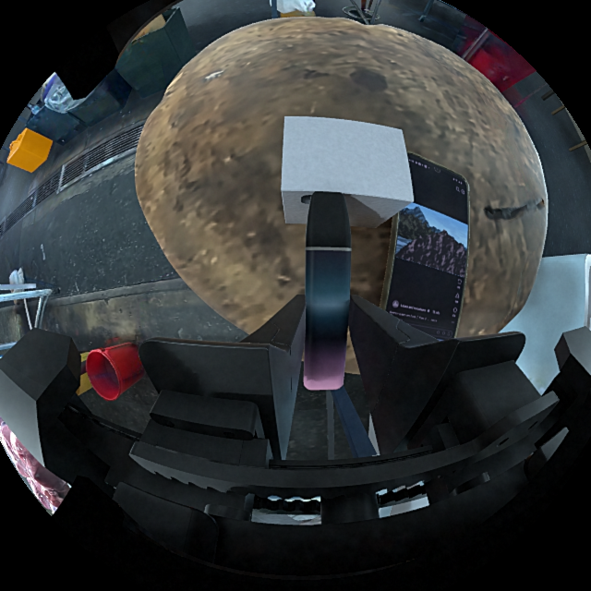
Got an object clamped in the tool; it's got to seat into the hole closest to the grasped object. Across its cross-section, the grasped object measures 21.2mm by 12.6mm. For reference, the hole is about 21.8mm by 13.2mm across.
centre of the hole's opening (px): [321, 200]
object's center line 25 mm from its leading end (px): [328, 244]
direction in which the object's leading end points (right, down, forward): [0.00, -0.99, -0.17]
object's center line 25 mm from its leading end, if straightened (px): [328, 243]
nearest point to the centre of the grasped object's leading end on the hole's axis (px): [321, 201]
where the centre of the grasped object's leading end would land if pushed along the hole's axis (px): [327, 191]
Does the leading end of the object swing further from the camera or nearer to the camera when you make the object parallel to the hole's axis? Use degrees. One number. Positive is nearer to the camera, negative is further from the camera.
-7
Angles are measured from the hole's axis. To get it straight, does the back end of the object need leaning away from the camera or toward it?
Toward the camera
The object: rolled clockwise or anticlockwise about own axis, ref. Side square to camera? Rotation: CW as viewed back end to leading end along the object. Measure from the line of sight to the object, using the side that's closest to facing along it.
clockwise
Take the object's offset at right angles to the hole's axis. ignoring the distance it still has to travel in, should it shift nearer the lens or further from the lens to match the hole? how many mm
further from the lens, 12.1 mm
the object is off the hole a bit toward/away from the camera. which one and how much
toward, 12.1 mm
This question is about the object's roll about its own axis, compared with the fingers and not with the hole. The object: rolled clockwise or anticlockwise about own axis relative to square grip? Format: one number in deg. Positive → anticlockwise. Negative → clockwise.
-1
